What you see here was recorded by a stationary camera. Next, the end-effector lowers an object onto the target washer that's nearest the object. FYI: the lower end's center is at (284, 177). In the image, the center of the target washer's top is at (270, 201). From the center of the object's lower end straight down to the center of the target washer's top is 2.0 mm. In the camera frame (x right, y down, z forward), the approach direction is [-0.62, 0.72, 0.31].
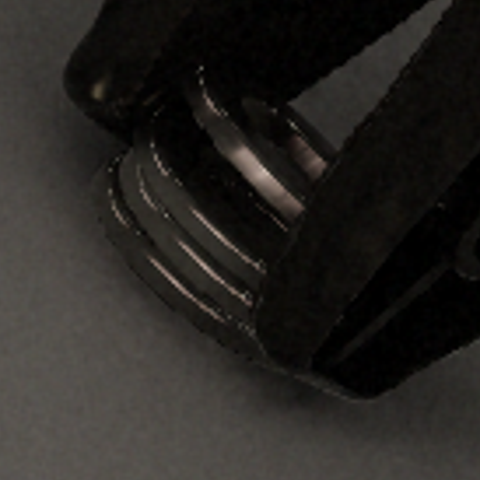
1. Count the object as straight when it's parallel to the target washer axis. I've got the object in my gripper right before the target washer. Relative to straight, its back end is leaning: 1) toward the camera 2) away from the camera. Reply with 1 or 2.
2
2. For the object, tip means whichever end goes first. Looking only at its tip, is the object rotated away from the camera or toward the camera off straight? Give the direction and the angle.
Toward the camera, 8°
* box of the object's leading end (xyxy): [175, 69, 392, 286]
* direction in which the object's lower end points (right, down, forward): [-0.70, 0.69, 0.17]
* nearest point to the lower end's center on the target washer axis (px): (289, 179)
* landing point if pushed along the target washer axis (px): (265, 200)
